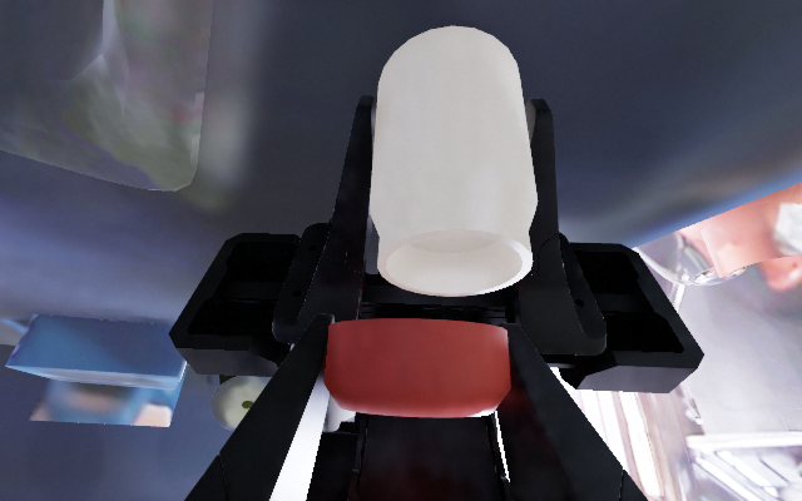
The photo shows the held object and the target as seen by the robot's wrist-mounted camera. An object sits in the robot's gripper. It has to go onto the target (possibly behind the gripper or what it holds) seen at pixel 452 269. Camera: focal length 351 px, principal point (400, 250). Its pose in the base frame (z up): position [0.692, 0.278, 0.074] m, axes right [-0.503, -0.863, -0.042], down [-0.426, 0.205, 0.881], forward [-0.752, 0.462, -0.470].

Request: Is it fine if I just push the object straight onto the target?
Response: No. Tilt the object's back end 9° closer to the camera, pivoting on its leading end. Move the object 8.4 mm right and 11.7 mm closer to the camera. Then push it straight on.

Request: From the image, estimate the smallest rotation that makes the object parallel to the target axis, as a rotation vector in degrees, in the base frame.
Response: [4, 8, 0]

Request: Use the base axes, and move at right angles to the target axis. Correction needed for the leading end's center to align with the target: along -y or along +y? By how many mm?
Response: -y, 12.6 mm

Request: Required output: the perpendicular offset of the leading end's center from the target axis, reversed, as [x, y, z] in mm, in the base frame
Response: [6.9, -12.6, 0.0]

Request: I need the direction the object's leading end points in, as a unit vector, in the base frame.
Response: [0.14, -0.07, -0.99]

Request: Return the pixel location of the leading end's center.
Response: (416, 331)

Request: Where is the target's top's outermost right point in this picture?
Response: (531, 269)

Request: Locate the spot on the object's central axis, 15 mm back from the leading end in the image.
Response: (415, 398)

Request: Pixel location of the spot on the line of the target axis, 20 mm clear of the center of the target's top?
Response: (455, 361)

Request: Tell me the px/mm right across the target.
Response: 4.5

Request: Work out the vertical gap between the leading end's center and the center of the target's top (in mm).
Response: 10.9 mm

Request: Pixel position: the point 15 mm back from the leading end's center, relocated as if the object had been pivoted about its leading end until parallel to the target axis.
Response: (415, 398)

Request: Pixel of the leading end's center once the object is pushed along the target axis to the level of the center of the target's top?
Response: (417, 288)
